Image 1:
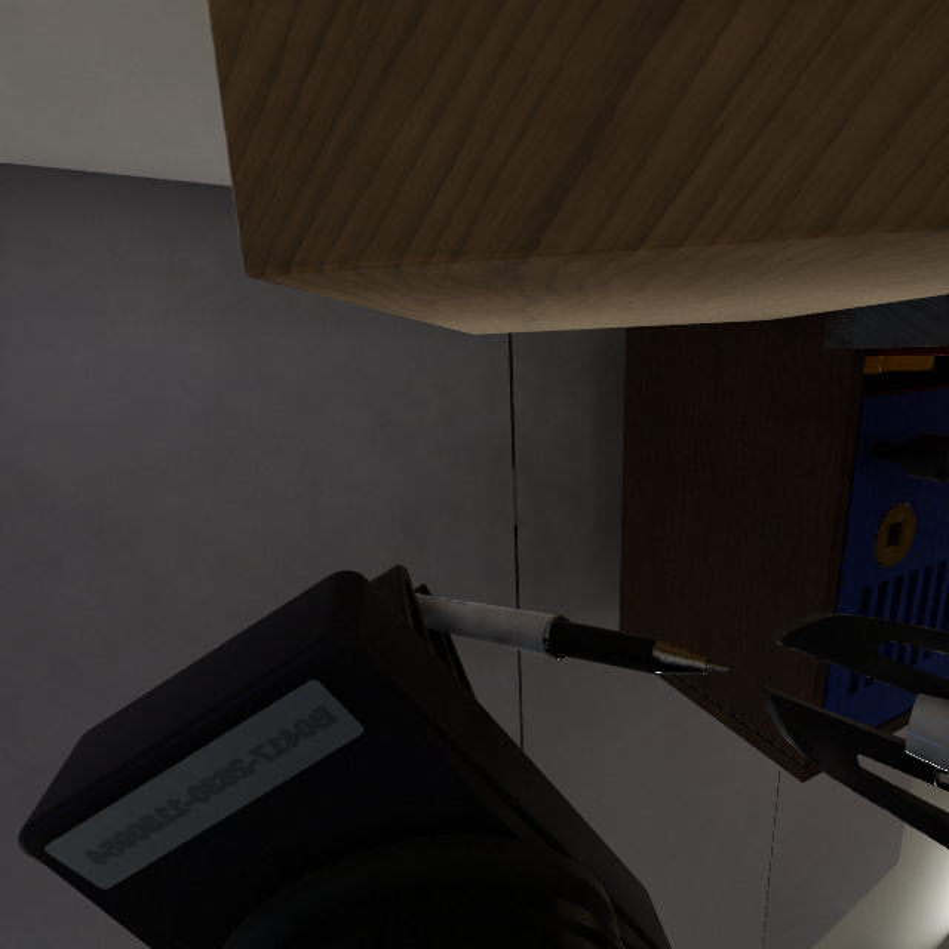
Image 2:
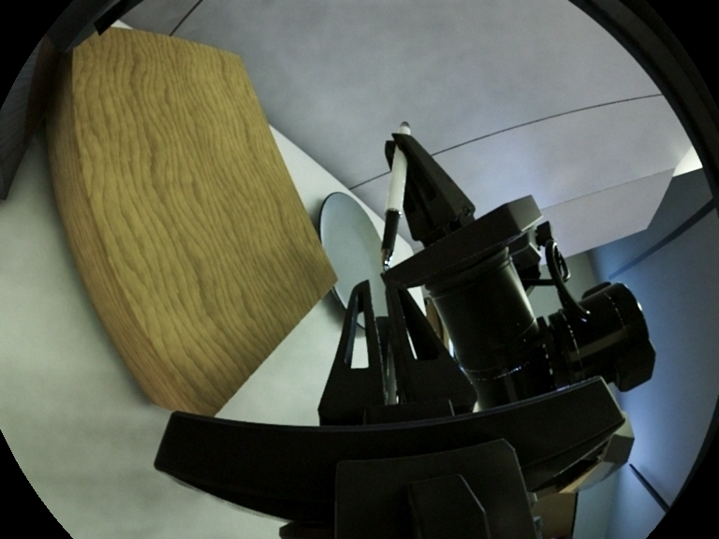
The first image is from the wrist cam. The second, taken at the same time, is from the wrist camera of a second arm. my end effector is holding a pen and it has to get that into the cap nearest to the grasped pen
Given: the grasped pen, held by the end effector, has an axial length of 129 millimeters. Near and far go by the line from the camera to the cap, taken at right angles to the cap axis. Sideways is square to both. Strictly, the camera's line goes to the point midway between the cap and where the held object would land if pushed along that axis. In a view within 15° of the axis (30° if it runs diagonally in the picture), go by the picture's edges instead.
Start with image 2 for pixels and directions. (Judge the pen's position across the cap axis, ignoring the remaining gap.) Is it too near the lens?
No
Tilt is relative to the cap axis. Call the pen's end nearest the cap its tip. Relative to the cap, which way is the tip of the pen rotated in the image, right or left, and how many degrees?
Left, 12.1 degrees
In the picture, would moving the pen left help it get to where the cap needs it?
Yes
